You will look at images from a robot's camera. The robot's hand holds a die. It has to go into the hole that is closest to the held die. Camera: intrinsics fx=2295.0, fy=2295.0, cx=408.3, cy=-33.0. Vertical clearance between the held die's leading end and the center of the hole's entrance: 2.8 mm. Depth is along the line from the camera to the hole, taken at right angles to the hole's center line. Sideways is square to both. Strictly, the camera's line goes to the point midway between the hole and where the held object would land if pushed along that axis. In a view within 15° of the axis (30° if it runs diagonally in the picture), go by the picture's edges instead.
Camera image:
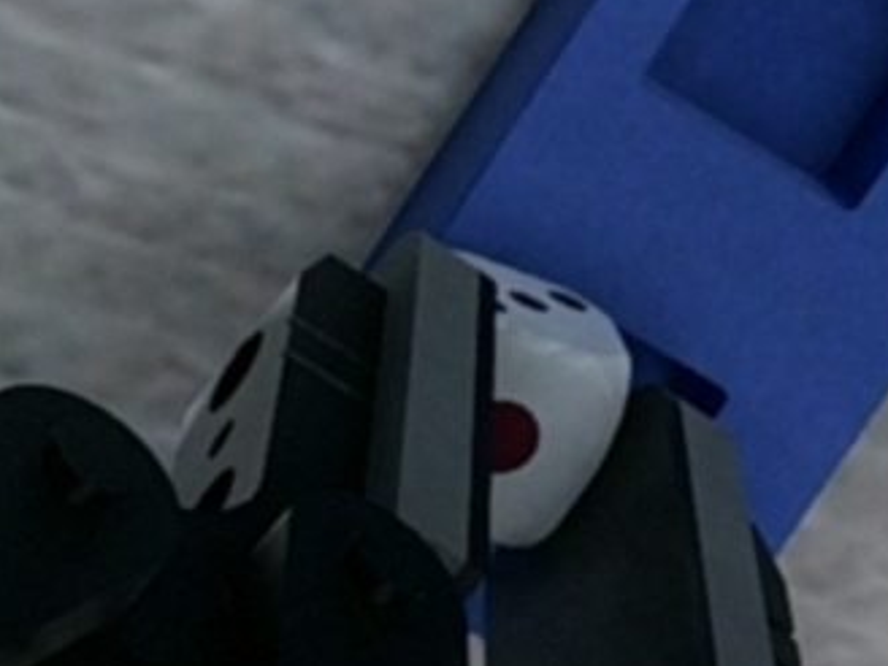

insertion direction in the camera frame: [-0.10, -0.20, 0.97]
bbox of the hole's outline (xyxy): [369, 265, 733, 606]
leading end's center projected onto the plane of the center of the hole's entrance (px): (470, 344)
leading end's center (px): (475, 356)
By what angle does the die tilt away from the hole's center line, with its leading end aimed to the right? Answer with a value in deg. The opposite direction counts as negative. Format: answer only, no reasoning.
1
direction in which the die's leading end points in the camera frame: [-0.09, -0.20, 0.98]
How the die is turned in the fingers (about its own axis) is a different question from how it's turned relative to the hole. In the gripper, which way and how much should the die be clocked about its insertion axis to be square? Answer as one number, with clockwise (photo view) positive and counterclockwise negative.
13°
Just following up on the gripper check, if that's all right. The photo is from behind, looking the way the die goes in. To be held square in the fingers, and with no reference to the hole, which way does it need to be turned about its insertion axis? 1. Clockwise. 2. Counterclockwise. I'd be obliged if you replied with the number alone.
1
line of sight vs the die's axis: 22 degrees
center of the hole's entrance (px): (552, 439)
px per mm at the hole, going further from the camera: 11.3
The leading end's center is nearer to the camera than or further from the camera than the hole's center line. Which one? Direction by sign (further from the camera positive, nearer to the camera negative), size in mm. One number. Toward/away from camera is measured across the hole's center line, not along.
-10
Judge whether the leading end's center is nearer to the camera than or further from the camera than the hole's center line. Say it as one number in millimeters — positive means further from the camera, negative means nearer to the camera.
-10
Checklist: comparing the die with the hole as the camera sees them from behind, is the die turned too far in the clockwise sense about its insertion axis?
No
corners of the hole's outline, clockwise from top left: (513, 265), (733, 393), (589, 606), (369, 485)
